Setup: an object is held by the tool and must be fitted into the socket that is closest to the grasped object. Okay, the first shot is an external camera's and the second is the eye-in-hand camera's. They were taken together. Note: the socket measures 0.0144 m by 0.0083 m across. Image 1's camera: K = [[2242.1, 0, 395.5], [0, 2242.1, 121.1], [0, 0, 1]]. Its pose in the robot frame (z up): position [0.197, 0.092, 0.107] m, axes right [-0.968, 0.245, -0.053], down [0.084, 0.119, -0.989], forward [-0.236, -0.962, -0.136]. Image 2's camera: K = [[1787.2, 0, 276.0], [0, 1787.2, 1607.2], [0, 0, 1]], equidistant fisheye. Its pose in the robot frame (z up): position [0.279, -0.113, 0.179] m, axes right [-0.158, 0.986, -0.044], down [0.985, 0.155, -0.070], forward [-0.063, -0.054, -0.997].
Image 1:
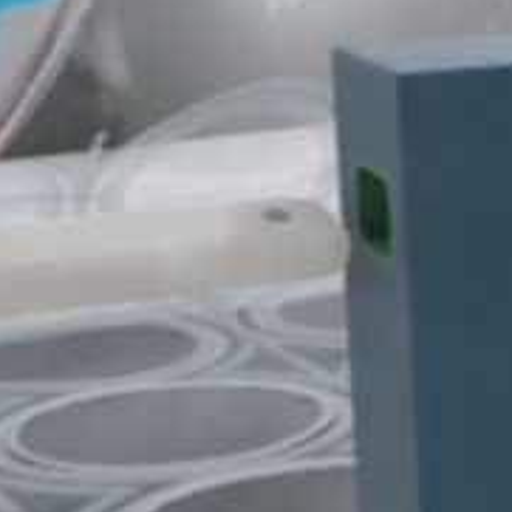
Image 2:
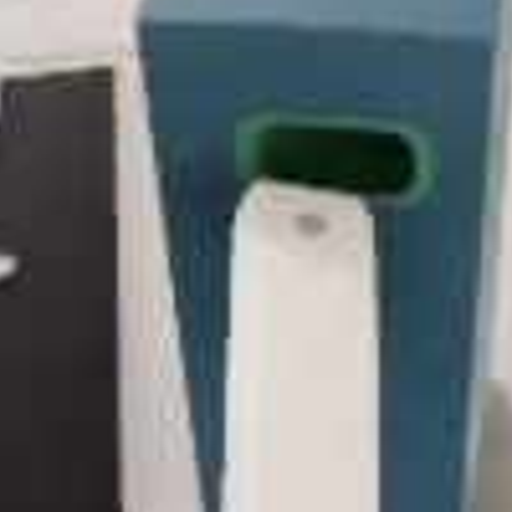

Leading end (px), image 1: (337, 234)
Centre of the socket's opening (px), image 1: (373, 210)
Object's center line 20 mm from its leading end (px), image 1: (156, 254)
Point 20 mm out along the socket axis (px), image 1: (185, 229)
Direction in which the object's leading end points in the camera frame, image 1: [0.92, -0.08, 0.38]
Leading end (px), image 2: (304, 200)
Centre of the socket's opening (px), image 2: (333, 159)
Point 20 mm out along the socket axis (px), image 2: (299, 299)
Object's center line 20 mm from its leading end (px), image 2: (303, 342)
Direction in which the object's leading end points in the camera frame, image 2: [0.01, -1.00, 0.09]
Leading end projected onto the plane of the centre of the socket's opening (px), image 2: (310, 177)
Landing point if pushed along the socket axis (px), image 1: (369, 231)
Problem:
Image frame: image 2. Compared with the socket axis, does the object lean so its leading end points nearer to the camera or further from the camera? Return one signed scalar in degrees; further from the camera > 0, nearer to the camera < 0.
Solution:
3
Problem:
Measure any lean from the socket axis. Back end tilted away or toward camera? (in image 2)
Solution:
toward
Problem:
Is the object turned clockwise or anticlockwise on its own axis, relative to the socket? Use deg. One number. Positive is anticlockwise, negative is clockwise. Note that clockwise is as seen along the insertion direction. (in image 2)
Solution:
-15
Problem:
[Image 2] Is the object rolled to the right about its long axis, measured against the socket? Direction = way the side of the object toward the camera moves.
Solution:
Yes
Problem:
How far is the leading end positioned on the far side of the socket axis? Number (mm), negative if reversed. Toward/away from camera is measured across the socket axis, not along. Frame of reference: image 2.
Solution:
3
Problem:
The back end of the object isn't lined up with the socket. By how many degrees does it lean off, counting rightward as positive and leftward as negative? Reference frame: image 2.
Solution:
+8°
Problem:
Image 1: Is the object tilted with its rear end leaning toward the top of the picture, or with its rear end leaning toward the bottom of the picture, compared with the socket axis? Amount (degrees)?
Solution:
0°
